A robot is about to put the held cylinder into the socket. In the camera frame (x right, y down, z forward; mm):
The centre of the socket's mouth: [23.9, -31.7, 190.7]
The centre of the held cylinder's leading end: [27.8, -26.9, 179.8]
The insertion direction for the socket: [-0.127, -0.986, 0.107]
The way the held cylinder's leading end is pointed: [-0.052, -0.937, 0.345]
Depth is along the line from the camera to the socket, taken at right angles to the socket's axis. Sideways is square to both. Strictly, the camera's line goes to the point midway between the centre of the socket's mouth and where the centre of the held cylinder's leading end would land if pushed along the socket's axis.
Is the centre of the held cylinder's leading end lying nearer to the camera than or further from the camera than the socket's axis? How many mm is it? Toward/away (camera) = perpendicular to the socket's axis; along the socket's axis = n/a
nearer, 9.7 mm
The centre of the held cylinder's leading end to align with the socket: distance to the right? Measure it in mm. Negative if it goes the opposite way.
-4.8
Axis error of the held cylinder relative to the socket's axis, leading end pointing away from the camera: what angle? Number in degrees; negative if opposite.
+15
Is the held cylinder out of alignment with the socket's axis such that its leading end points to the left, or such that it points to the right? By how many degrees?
right, 2 degrees
